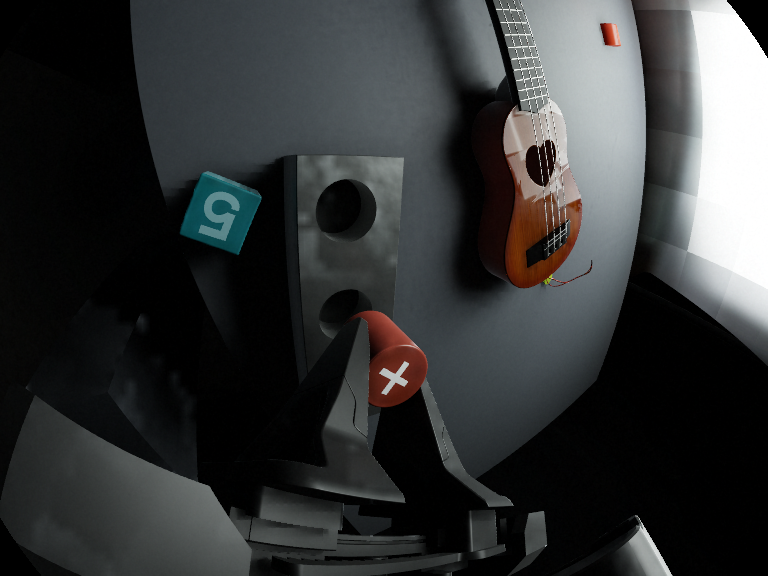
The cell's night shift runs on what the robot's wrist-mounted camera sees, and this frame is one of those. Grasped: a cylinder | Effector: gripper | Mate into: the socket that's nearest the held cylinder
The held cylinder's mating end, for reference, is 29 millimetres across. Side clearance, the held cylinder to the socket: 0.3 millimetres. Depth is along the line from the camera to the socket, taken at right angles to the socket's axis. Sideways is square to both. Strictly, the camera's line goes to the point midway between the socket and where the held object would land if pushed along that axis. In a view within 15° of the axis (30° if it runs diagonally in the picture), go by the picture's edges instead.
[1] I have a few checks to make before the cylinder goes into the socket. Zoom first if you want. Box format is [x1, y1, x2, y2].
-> [310, 240, 490, 420]
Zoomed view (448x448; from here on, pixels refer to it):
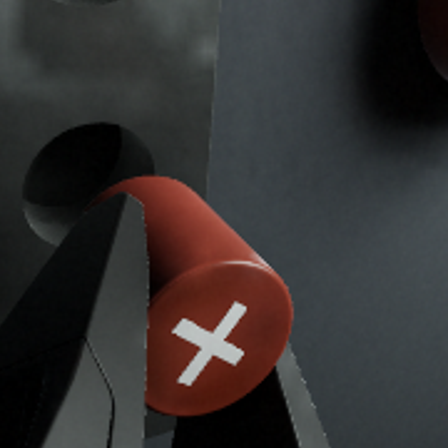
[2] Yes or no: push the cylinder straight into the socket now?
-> No. Swing the cylinder's back end 4 degrees farther from the camera, pivoting on its leading end. Move the cylinder 0.7 mm left. Then guide it straight in.
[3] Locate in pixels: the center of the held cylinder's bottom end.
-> (138, 246)
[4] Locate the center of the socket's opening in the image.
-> (90, 188)
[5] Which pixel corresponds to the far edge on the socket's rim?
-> (124, 233)
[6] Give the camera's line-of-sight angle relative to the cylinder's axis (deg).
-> 36
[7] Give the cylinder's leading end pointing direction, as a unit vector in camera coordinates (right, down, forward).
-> [-0.42, -0.32, 0.85]
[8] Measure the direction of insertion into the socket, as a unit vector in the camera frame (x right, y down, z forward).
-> [-0.44, -0.38, 0.81]
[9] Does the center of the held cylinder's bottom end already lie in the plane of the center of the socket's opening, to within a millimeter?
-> No
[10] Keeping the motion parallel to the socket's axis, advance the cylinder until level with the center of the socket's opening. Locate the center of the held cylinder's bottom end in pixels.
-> (93, 187)
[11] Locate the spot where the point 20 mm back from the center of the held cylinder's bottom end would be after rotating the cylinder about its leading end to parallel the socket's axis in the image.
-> (187, 308)
